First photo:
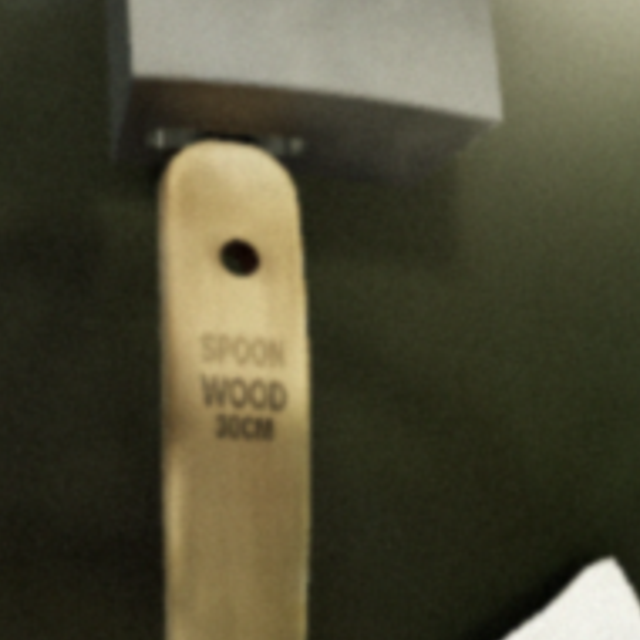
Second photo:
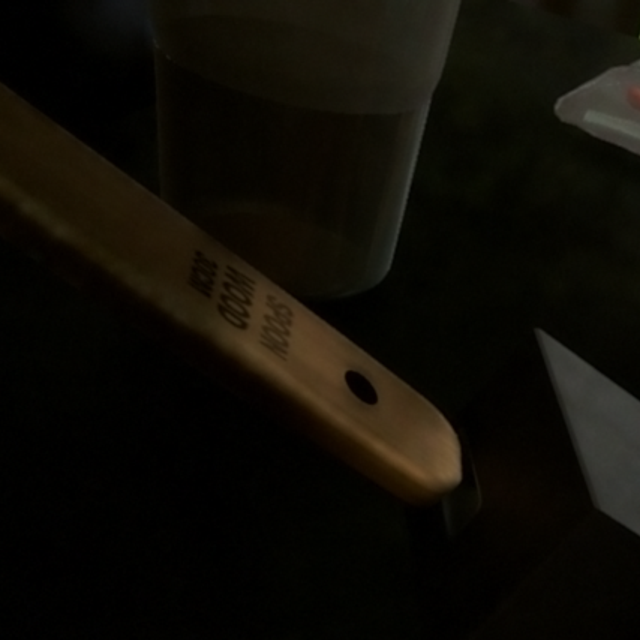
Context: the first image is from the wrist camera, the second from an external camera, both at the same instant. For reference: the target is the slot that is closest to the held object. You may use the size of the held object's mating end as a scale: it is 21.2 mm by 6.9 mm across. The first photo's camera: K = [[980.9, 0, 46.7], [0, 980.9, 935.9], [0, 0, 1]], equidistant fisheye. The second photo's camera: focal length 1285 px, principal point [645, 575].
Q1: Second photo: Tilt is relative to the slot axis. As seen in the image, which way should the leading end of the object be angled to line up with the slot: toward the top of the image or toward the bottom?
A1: top

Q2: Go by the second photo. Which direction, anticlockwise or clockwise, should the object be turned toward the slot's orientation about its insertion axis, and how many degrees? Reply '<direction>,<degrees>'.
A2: anticlockwise,8

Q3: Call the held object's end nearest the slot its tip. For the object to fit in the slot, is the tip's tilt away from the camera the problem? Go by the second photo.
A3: Yes

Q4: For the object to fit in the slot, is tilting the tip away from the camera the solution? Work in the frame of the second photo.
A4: No

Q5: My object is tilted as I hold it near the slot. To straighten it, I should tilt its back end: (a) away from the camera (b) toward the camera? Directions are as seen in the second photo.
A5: a
